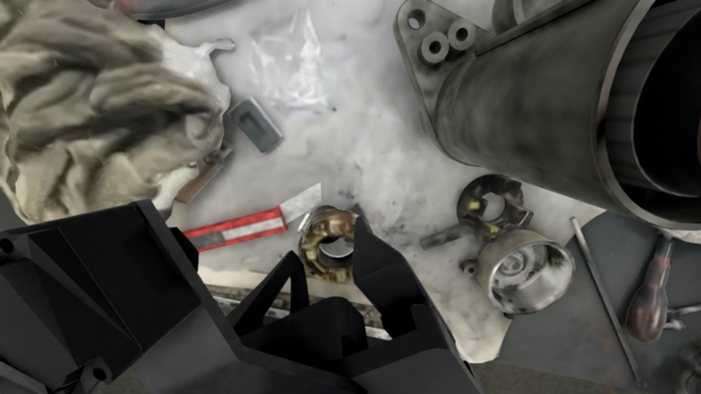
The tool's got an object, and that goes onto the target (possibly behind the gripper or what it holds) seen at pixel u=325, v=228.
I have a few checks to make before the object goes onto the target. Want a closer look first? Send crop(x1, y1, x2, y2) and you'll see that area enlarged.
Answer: crop(260, 170, 420, 330)
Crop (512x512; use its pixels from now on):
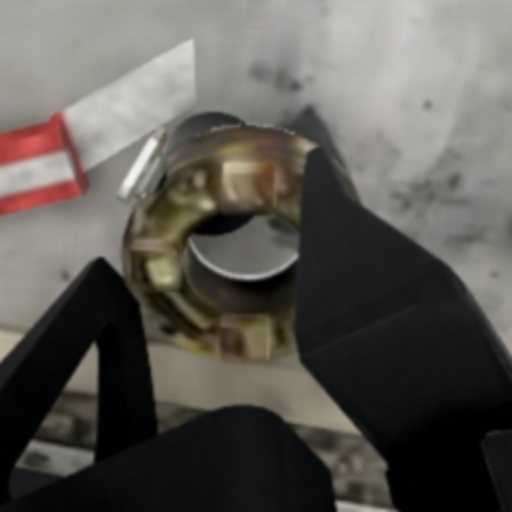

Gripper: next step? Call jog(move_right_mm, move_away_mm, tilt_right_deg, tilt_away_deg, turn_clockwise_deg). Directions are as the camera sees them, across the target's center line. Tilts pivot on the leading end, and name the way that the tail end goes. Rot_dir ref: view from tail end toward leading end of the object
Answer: jog(-9.7, -6.1, -1, -6, 0)

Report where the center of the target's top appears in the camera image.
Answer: (210, 186)

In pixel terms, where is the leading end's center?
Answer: (247, 225)

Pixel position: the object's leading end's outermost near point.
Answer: (259, 124)

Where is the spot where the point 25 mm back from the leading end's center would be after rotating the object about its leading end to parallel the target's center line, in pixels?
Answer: (245, 280)

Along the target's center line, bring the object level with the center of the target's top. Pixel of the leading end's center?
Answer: (248, 213)

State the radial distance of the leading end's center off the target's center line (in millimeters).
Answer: 11

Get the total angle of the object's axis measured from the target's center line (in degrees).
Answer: 6
